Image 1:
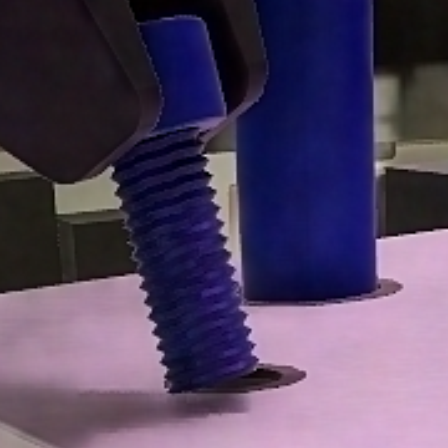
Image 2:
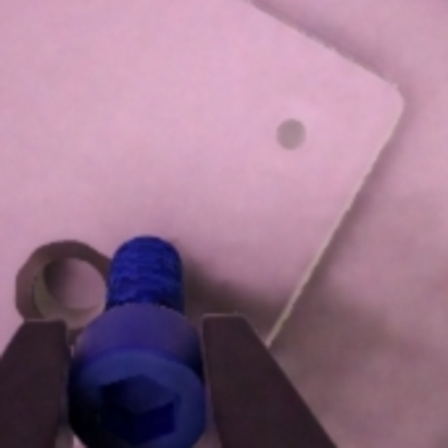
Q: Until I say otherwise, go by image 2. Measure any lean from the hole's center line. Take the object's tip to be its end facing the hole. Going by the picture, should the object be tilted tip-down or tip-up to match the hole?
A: tip-down
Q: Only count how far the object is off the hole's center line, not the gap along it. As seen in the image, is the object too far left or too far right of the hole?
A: Too far right
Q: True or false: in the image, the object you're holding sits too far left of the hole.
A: False
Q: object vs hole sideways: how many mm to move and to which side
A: 9.2 mm, left
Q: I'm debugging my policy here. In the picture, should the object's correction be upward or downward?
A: Downward
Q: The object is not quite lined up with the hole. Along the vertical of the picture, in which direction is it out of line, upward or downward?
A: Upward
